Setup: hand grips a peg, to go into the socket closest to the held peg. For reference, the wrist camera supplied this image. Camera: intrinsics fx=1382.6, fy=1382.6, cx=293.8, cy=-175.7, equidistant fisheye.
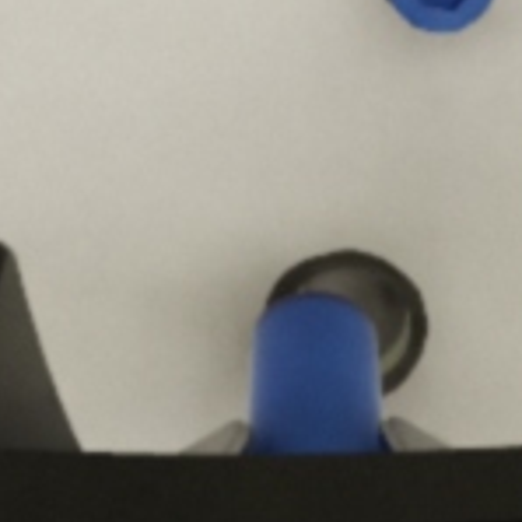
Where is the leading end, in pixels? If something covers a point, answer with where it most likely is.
(313, 338)

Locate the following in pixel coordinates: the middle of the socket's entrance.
(346, 328)

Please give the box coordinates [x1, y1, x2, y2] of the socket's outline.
[281, 268, 410, 388]

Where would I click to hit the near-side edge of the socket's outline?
(343, 267)

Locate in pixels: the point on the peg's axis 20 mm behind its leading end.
(314, 437)

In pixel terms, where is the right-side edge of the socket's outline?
(411, 325)

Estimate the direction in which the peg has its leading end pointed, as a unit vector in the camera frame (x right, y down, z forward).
[0.01, -0.26, 0.97]

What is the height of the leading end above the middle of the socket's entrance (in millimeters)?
5.7 mm

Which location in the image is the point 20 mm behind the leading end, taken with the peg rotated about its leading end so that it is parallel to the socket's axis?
(313, 390)

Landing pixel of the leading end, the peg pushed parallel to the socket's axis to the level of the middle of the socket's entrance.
(313, 326)

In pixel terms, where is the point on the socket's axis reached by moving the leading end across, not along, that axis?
(347, 341)

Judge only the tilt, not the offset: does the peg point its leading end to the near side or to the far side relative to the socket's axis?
near side

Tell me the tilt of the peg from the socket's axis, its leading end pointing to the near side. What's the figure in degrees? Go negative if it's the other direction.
19

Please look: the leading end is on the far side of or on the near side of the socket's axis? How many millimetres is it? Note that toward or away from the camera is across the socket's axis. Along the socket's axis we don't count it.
near side, 0.6 mm

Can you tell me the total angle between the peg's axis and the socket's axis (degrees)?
19 degrees
